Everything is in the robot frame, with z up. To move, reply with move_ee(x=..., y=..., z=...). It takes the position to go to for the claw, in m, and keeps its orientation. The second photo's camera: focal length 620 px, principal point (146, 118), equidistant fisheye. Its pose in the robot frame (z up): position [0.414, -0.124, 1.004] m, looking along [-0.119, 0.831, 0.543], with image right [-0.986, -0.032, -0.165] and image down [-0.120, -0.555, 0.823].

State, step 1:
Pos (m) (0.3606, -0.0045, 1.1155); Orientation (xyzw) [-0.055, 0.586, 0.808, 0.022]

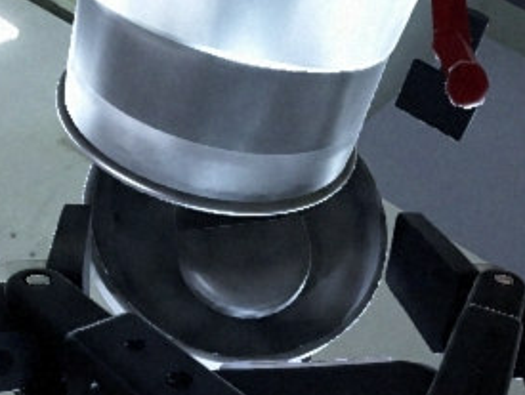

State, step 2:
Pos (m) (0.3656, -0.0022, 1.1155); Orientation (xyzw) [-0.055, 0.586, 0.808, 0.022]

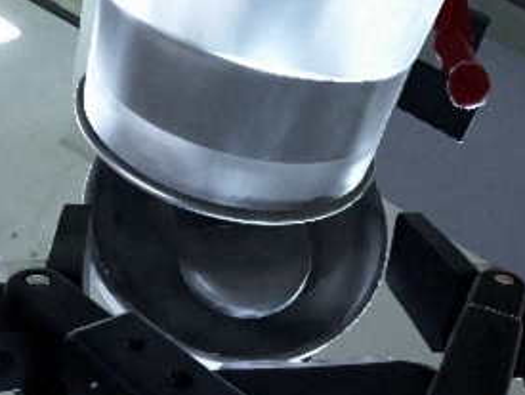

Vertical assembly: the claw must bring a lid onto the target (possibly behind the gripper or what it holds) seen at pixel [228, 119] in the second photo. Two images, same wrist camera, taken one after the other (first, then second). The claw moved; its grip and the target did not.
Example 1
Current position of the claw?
(0.3656, -0.0022, 1.1155)
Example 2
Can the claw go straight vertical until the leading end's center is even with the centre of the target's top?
move_ee(x=0.3656, y=-0.0022, z=1.0963)
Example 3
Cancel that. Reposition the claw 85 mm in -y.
move_ee(x=0.3656, y=-0.0872, z=1.1155)
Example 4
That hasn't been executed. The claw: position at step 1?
(0.3606, -0.0045, 1.1155)
